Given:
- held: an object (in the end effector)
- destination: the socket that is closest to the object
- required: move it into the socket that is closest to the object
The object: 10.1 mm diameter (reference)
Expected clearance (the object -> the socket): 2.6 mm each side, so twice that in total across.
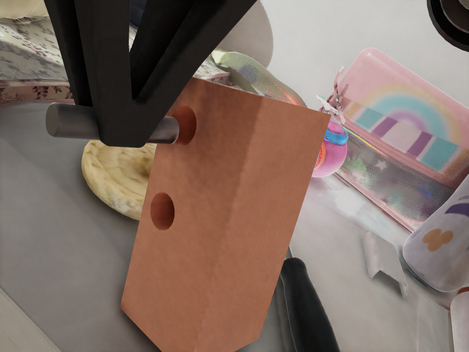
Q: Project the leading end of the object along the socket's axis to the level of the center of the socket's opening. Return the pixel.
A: [180, 131]
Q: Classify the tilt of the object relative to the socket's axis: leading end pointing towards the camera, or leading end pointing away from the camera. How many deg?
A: 1° towards
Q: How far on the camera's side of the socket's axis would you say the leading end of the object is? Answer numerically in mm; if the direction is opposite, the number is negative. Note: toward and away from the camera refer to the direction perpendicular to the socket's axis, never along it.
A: -0.6
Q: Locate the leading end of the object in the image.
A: [173, 130]
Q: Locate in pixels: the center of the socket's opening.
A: [182, 125]
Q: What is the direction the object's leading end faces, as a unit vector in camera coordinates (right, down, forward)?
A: [0.67, -0.02, 0.74]
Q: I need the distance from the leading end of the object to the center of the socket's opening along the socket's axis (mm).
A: 3.5
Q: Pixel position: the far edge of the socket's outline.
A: [169, 124]
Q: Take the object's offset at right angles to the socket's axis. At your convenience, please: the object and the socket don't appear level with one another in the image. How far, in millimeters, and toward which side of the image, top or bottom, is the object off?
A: Toward the bottom, 2.4 mm
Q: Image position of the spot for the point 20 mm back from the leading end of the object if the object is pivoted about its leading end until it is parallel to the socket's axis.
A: [127, 125]
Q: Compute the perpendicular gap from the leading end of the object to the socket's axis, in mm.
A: 2.4
